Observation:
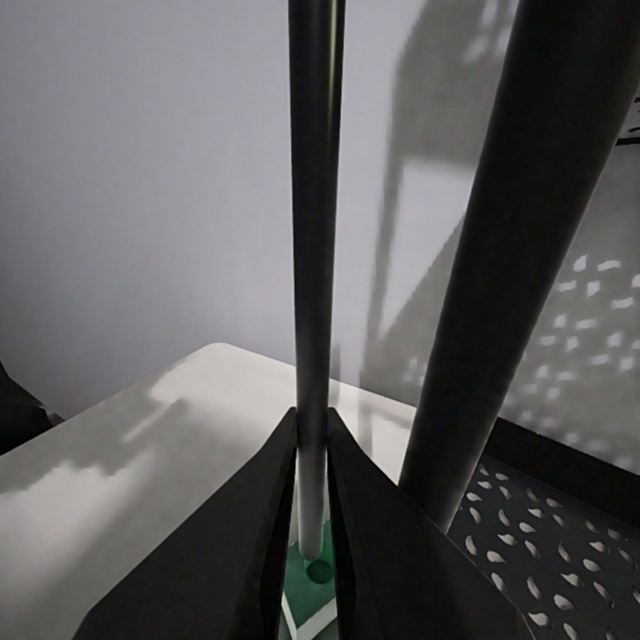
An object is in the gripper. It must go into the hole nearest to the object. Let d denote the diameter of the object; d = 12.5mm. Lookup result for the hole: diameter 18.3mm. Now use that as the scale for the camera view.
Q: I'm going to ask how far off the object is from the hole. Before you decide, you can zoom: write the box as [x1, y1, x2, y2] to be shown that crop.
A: [250, 490, 370, 610]
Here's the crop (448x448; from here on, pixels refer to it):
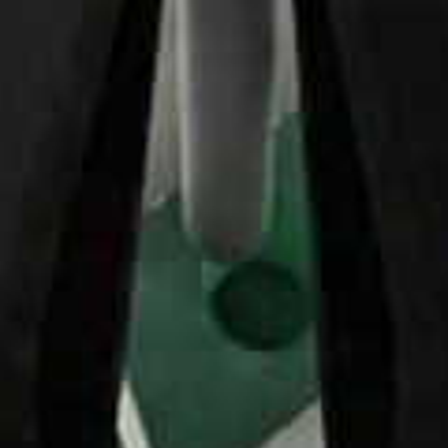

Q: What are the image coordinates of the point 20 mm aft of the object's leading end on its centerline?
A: [227, 130]

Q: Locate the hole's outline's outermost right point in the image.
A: [325, 272]

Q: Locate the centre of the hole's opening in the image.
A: [263, 267]

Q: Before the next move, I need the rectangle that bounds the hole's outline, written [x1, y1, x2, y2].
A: [202, 193, 324, 351]

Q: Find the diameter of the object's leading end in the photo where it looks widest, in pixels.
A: 106 px

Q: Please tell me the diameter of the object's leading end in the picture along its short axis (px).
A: 86 px

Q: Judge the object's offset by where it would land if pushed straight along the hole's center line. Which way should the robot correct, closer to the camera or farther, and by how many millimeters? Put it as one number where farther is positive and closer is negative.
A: -1.1 mm

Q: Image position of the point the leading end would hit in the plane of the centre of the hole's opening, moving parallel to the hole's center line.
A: [225, 255]

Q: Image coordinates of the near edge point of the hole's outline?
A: [261, 352]

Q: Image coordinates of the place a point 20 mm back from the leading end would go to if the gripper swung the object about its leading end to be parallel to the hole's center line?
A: [229, 134]

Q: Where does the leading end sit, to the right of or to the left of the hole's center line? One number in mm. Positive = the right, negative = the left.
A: -5.8

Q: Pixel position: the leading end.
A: [227, 212]
